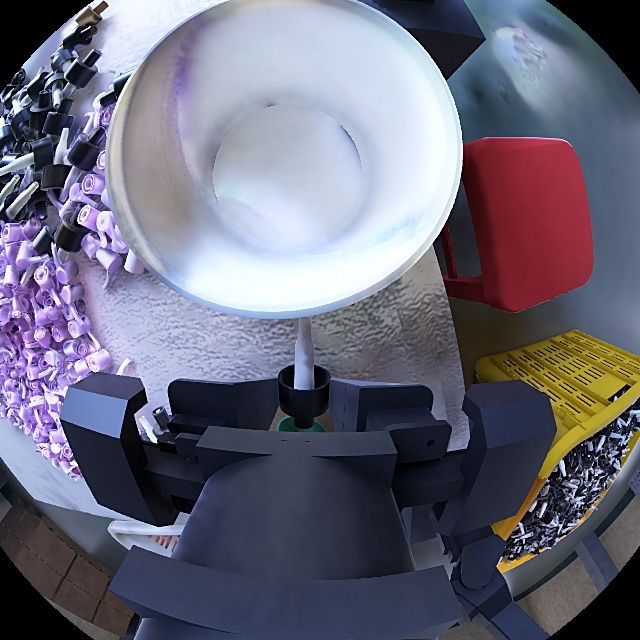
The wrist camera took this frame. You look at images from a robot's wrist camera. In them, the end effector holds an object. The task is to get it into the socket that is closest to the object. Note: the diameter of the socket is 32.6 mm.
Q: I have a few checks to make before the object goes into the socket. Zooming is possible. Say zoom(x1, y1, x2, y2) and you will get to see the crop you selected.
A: zoom(210, 280, 420, 490)
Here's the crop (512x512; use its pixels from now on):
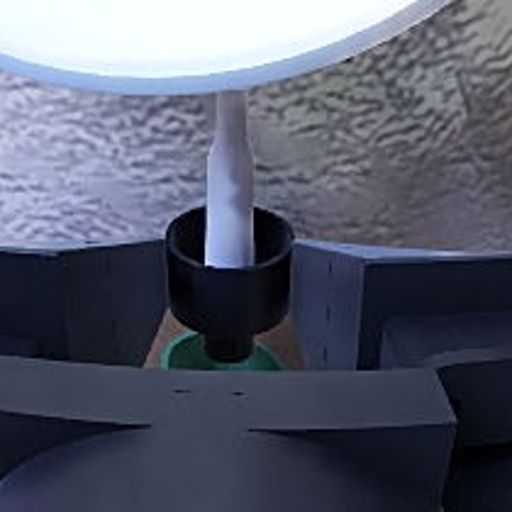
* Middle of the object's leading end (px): x=228, y=347
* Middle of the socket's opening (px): x=226, y=370
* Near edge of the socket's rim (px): x=214, y=409
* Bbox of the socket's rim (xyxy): [167, 332, 283, 412]
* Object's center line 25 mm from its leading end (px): x=229, y=270
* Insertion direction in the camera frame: [-0.24, 0.92, 0.30]
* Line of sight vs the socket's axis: 48.9 degrees
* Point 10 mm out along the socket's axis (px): x=234, y=343

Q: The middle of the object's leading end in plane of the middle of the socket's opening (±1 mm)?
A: No
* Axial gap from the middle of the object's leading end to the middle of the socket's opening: 10.1 mm
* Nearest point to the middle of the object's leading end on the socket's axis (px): x=234, y=343
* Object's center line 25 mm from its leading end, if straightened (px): x=250, y=271

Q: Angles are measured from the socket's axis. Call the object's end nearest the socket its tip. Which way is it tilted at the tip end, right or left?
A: right

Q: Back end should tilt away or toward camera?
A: away

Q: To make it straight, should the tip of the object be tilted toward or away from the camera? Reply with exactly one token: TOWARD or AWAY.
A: TOWARD

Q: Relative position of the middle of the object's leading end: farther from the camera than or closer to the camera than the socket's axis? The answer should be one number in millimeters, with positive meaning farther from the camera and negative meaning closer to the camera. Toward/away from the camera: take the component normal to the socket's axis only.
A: -2.1
